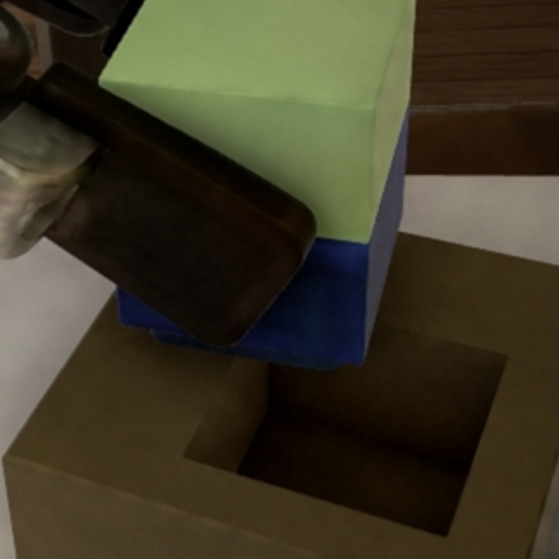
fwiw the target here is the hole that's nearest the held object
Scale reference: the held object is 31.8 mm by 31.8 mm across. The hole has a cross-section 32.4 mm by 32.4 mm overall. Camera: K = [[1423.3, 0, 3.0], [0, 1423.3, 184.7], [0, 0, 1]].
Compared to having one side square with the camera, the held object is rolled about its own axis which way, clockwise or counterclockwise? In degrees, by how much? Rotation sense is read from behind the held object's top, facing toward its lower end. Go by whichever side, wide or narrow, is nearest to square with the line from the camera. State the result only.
13° clockwise
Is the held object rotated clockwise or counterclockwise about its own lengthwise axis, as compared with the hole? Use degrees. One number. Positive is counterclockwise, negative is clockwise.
7
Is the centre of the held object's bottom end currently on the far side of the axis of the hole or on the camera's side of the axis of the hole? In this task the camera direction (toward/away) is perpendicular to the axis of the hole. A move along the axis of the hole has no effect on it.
Far side
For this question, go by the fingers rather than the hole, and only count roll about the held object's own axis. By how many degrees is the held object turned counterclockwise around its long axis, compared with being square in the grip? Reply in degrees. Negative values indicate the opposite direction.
6
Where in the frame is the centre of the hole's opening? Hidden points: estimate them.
[349, 405]
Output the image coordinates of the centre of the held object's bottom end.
[265, 294]
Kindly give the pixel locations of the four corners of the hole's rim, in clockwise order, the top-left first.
[269, 296], [509, 355], [446, 538], [181, 457]
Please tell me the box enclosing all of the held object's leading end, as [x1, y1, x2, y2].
[144, 224, 379, 376]
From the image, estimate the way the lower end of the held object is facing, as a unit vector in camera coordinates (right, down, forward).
[0.11, 0.81, 0.58]
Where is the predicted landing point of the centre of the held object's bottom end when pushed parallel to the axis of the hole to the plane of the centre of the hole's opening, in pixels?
[265, 302]
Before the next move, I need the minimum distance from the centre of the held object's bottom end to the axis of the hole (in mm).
22.0
